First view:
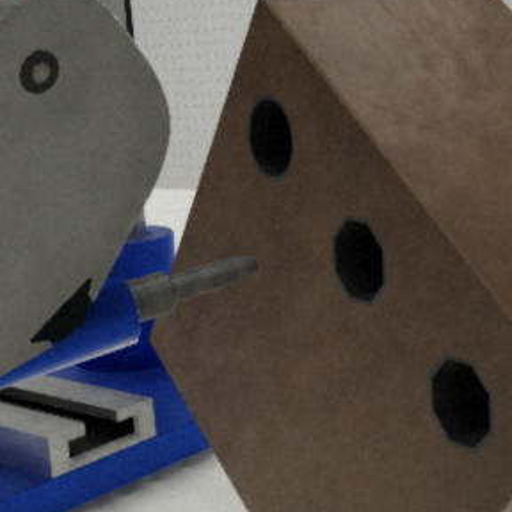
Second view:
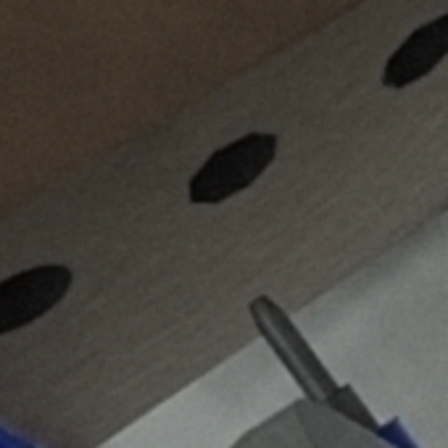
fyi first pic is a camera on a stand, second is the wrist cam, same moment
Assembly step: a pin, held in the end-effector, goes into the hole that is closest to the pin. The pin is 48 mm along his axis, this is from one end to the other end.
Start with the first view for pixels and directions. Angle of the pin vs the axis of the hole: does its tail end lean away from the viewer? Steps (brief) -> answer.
Leading end at (254, 262)
20 mm back along its center line: (137, 300)
If it were straight, that would be at (140, 284)
The difference has a component of 7.5 px away from the viewer
At about 2.88 px/mm, that's 7.5 / 2.88 = 2.6 mm
Its tail end leans asin(2.6 / 20) = 7° that way, so its leading end points toward the viewer
=> yes
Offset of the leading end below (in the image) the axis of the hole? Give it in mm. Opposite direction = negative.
-3.0
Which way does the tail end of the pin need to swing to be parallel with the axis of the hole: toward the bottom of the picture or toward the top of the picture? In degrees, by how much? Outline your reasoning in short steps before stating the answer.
Leading end at (254, 262)
20 mm back along its center line: (137, 300)
If it were straight, that would be at (140, 284)
The difference has a component of 15.0 px toward the bottom of the picture
At about 6.72 px/mm, that's 15.0 / 6.72 = 2.2 mm
Its tail end leans asin(2.2 / 20) = 6° that way, so its leading end points toward the top of the picture
=> 6° up
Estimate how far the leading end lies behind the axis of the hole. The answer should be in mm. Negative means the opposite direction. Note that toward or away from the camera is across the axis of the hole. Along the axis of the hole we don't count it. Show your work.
The first view: leading end at (254, 262), hole at (358, 261)
The second view: leading end at (256, 300), hole at (233, 169)
Let g be the gap along the axis, d the offset away from the first view's camera, and s the offset downward in the first view
s ≈ -3.0 mm
In the first view it looks 16.0 mm out along the axis: 0.82 g + 0.58 d + 0.01 s = 16.0
In the second view it looks -7.7 mm across the axis (right is positive): -0.76 d + 0.65 s = -7.7
Solving: g = 14.2 mm, d = 7.6 mm
=> 7.6
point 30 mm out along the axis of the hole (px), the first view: (192, 295)
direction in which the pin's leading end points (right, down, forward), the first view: [0.87, -0.31, 0.40]
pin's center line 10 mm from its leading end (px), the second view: (303, 365)
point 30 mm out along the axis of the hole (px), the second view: (378, 357)
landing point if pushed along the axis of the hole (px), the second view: (190, 212)
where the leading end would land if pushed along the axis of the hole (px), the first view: (328, 248)
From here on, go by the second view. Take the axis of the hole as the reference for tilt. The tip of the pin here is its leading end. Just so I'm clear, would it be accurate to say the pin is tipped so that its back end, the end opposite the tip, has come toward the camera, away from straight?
No
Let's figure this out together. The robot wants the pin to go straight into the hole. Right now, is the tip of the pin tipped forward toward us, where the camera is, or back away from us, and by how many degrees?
Forward toward us, 10 degrees.
